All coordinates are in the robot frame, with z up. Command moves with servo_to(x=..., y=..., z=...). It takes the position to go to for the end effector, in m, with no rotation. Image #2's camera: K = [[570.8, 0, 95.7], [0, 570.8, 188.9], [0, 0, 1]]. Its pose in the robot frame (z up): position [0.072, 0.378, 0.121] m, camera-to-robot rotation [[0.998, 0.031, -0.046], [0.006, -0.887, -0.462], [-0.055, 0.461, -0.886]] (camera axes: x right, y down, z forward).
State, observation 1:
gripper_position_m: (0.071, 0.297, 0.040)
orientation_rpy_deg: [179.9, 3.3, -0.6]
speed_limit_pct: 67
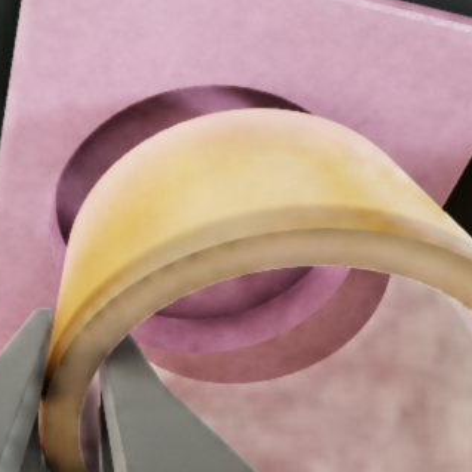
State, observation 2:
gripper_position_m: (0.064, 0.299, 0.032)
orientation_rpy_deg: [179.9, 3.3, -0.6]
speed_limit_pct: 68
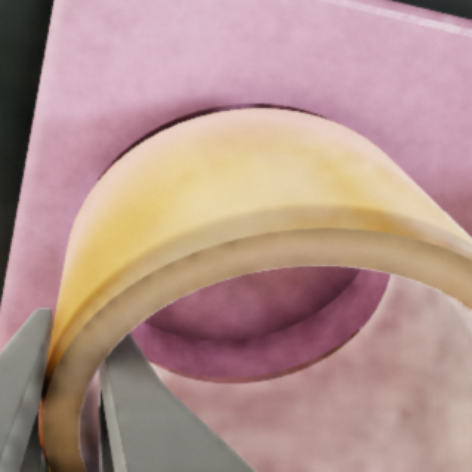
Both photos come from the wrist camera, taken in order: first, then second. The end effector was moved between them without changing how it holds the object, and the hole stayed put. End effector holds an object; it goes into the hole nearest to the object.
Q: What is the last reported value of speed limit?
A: 68%

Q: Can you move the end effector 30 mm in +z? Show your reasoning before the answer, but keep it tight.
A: Now at (0.064, 0.299, 0.032)
Move by (0.000, 0.000, 0.030)
x: 0.064 + 0.000 = 0.064
y: 0.299 + 0.000 = 0.299
z: 0.032 + 0.030 = 0.062
=> servo_to(x=0.064, y=0.299, z=0.062)

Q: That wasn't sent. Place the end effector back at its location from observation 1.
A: servo_to(x=0.071, y=0.297, z=0.040)

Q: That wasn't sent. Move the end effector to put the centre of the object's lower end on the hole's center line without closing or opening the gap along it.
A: servo_to(x=0.066, y=0.295, z=0.032)
